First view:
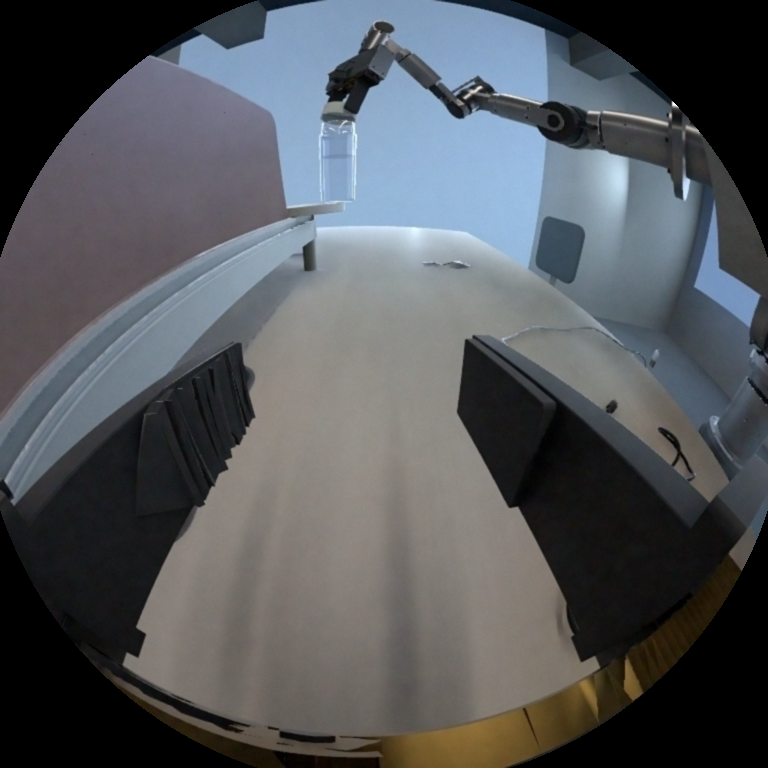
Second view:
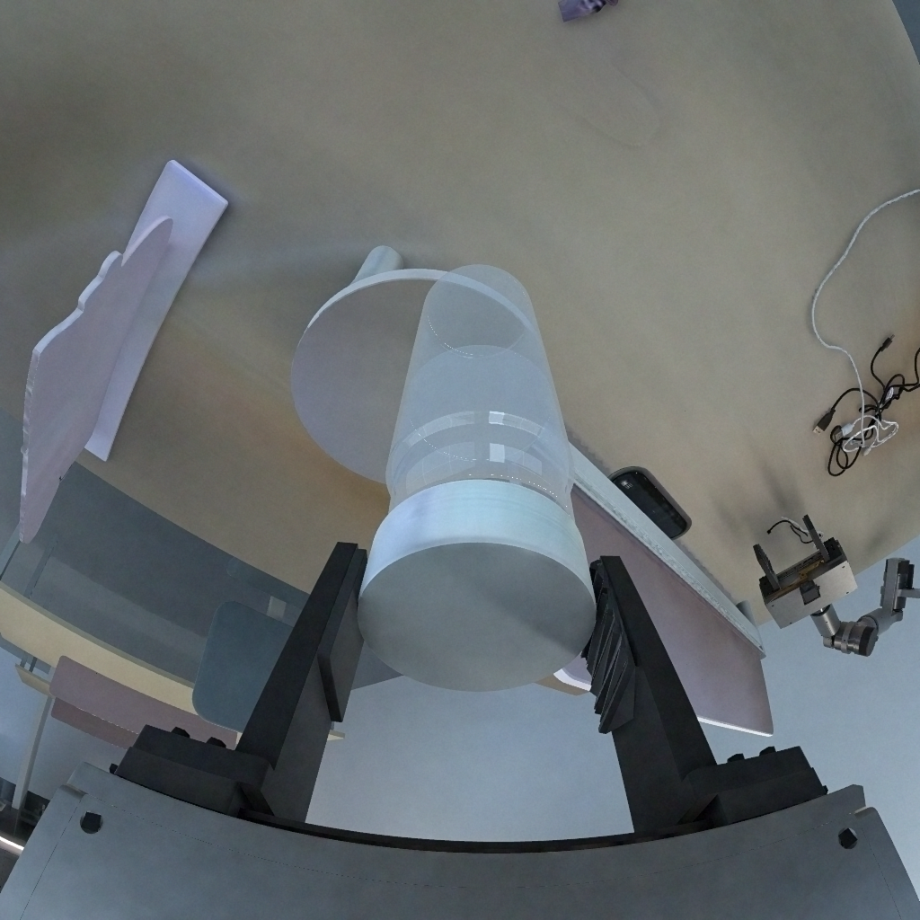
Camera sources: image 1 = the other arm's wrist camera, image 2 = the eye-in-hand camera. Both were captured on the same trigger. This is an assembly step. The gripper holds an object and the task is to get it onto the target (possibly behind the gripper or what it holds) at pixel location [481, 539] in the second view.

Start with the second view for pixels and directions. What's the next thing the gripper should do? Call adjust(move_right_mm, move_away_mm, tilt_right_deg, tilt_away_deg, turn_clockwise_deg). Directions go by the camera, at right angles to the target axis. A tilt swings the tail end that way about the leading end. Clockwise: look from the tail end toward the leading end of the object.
adjust(1.1, 0.5, 1, 14, 0)

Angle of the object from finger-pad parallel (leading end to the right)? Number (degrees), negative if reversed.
0

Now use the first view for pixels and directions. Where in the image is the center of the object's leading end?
(338, 119)

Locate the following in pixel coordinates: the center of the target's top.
(338, 124)

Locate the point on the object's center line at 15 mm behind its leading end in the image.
(339, 113)

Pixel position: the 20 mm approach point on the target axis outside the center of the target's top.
(338, 115)

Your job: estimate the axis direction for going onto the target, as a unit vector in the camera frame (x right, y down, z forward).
[-0.02, 0.78, 0.63]

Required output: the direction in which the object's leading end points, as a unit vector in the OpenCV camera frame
[-0.17, 0.87, 0.46]

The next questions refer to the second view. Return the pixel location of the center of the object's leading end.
(478, 567)

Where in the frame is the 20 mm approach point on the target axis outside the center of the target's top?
(481, 591)

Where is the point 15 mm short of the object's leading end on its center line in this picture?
(477, 602)

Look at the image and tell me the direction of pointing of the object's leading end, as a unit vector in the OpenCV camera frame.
[0.04, -0.52, 0.86]

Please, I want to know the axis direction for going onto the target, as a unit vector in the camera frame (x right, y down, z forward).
[0.01, -0.70, 0.71]

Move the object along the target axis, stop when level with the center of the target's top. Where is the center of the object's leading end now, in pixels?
(477, 539)

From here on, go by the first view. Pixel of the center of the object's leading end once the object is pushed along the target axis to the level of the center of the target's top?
(338, 124)

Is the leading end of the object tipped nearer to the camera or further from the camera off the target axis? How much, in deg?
nearer, 9°

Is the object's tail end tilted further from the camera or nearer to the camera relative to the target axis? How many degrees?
further, 9°
